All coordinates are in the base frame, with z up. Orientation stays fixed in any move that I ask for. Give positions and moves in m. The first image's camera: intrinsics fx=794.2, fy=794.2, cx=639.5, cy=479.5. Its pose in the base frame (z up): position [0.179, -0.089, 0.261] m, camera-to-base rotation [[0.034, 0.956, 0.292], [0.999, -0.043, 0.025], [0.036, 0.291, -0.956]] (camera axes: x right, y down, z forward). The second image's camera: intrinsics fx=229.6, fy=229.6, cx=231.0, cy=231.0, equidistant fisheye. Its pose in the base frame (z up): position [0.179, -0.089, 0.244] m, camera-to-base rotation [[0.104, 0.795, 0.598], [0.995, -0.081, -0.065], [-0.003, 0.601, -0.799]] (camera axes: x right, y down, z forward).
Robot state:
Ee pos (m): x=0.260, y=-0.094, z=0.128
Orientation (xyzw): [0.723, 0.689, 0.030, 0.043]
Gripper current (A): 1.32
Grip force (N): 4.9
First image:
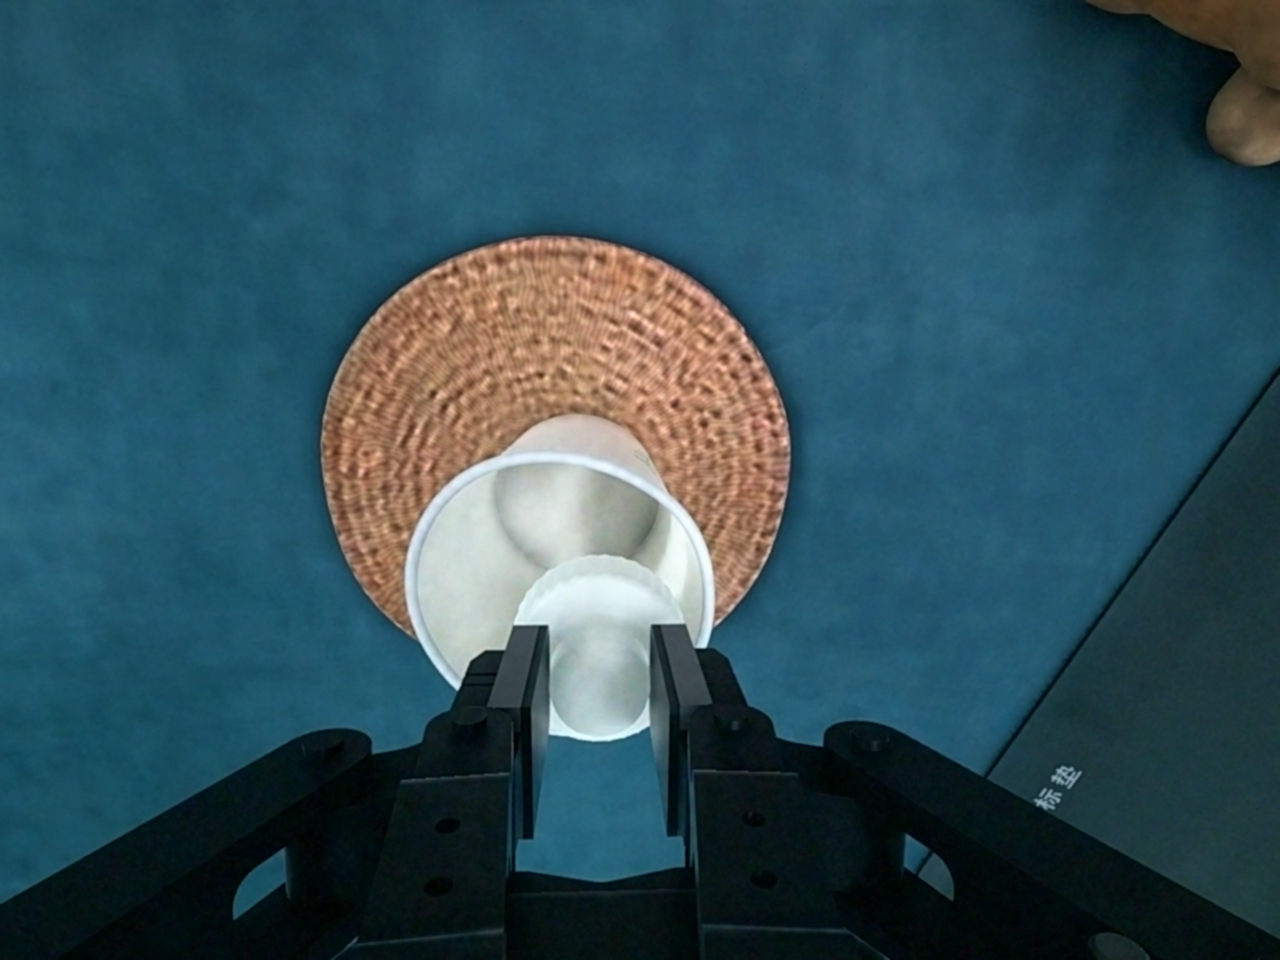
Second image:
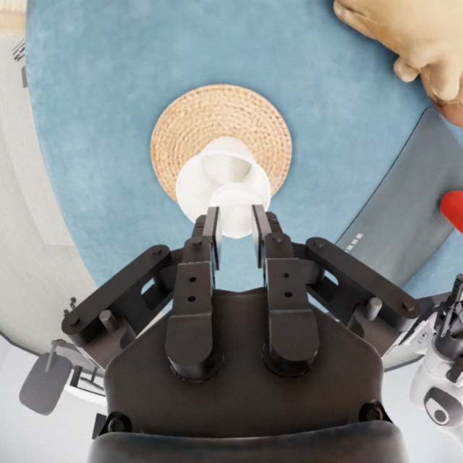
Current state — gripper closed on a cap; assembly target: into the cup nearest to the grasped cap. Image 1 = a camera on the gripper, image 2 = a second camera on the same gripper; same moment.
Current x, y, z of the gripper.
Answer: x=0.260, y=-0.094, z=0.128

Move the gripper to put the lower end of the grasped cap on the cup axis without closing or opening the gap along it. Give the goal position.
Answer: x=0.255, y=-0.103, z=0.128
